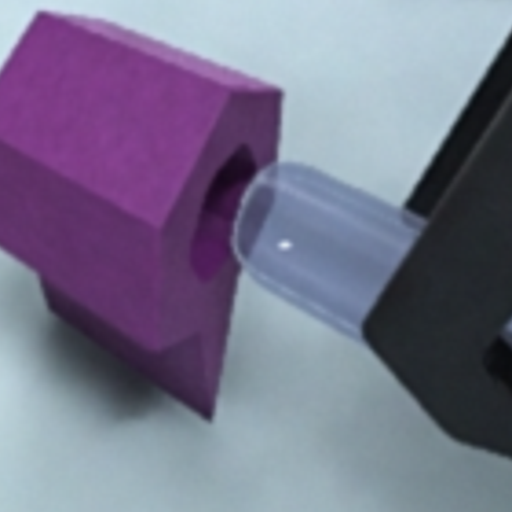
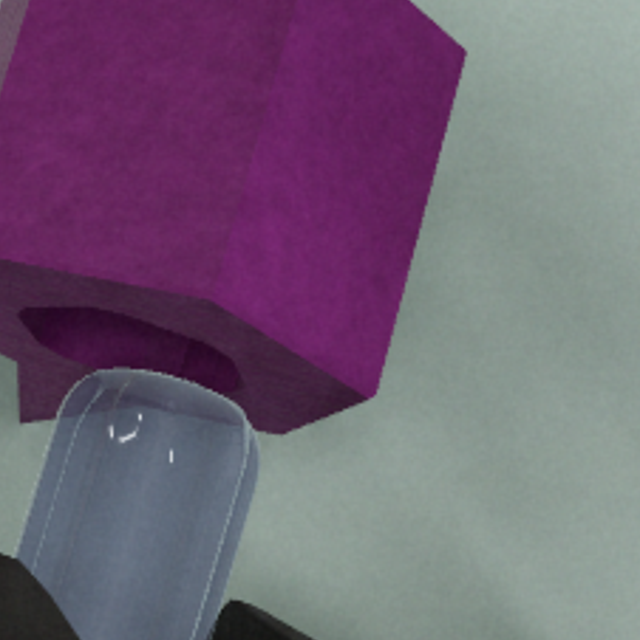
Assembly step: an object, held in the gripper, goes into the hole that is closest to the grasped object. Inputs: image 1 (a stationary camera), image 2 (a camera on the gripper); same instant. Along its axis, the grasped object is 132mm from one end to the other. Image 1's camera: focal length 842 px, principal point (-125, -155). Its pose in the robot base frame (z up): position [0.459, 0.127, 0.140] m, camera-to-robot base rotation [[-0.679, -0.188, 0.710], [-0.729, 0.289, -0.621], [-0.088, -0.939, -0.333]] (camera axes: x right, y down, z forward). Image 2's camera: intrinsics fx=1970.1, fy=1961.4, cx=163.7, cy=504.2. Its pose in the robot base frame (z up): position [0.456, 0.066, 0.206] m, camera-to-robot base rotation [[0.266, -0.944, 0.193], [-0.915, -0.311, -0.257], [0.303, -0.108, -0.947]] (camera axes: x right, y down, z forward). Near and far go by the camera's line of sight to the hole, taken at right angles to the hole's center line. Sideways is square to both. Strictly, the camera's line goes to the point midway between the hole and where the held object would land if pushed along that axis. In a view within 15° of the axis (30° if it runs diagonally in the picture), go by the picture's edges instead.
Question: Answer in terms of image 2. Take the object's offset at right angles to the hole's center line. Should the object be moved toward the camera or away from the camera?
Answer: toward the camera
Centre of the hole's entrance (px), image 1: (224, 213)
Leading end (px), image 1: (248, 207)
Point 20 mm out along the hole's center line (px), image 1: (374, 289)
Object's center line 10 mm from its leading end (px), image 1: (317, 242)
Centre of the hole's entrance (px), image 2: (132, 350)
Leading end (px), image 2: (176, 385)
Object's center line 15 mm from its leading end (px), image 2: (128, 544)
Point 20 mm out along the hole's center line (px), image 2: (68, 567)
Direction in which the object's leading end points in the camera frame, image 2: [0.28, -0.94, 0.18]
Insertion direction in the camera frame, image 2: [0.27, -0.94, 0.19]
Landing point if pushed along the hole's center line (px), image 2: (179, 373)
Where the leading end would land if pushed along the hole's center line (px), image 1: (240, 203)
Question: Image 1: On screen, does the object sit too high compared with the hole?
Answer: Yes
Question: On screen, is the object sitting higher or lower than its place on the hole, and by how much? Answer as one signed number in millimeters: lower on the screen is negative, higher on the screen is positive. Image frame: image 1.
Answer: +2 mm
